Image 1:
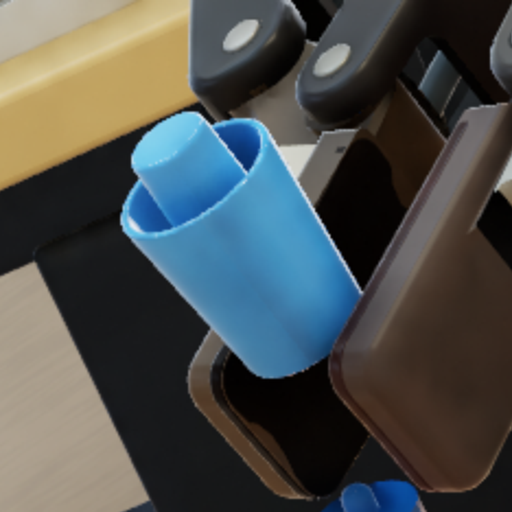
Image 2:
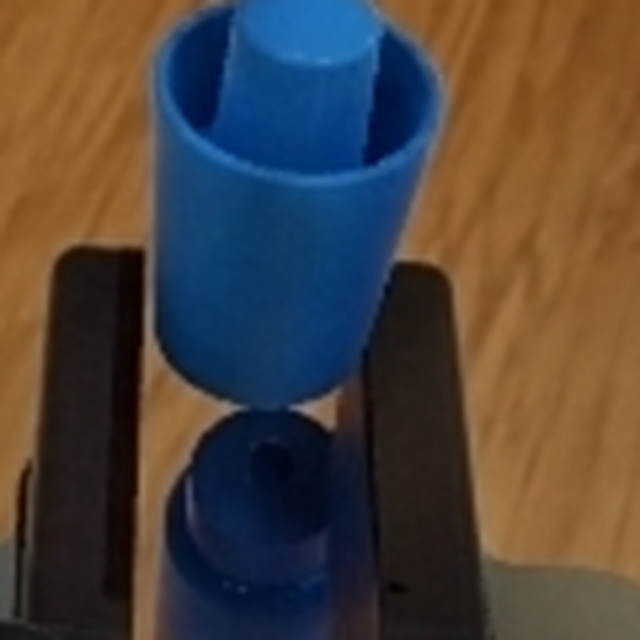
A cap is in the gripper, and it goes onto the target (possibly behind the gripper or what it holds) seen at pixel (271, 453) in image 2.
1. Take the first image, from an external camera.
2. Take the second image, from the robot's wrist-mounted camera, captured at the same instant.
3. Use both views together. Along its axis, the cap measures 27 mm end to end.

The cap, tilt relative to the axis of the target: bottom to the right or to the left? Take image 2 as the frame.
Left
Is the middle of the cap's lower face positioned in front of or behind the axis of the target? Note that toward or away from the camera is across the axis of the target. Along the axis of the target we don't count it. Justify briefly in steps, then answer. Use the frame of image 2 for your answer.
Image 2: bottom at (258, 331), target at (271, 453)
Image 1: bottom at (306, 331), target at (352, 487)
Let g be the gap along the axis, d the offset away from image 2's camera, and s the offset to the right in image 2
s ≈ -1.7 mm
In image 2 it looks 8.1 mm out along the axis: 0.49 g + 0.87 d + 0.01 s = 8.1
In image 1 it looks 17.0 mm out along the axis: 0.89 g - 0.29 d + 0.36 s = 17.0
Solving: g = 19.3 mm, d = -1.5 mm
=> In front
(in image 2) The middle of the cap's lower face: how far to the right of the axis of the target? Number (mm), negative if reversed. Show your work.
Bottom at (258, 331), target at (271, 453)
Gap along the axis ≈ 19.3 mm
Pushed straight on, it lands at (247, 469)
Its miss has a component of 22.2 px to the left
Scale that way ≈ 13.38 px/mm
Offset = 22.2 / 13.38 = 1.7 mm
=> -1.7
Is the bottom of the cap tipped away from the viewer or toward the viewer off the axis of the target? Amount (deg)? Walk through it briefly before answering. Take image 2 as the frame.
If it were straight, the cap would be seen about 32° from end-on
It's seen about 44° from end-on
Its rear end leans 44 - 32 = 12° away from the viewer, so its bottom points toward the viewer
=> 12° toward
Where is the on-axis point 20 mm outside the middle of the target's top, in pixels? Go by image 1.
(283, 333)
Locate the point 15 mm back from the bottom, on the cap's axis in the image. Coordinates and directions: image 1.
(230, 227)
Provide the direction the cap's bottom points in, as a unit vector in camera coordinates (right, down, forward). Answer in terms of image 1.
[0.54, 0.68, 0.50]
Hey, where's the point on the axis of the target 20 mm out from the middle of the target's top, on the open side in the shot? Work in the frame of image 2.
(285, 308)
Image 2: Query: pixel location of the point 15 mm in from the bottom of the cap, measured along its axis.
(284, 169)
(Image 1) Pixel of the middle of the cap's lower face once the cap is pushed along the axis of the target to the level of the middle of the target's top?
(372, 480)
